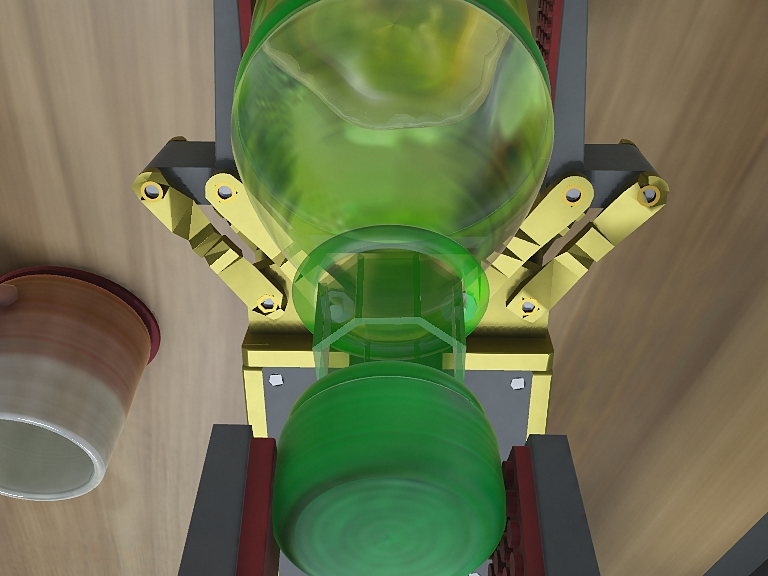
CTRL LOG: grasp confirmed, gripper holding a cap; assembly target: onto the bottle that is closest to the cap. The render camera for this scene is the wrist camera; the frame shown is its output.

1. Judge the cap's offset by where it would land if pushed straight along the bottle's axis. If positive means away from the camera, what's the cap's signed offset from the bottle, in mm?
-2.2 mm

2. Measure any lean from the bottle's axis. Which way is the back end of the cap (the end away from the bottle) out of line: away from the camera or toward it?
Toward it

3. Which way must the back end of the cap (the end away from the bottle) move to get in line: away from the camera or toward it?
Away from the camera

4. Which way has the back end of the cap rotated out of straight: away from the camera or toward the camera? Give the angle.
Toward the camera, 10°
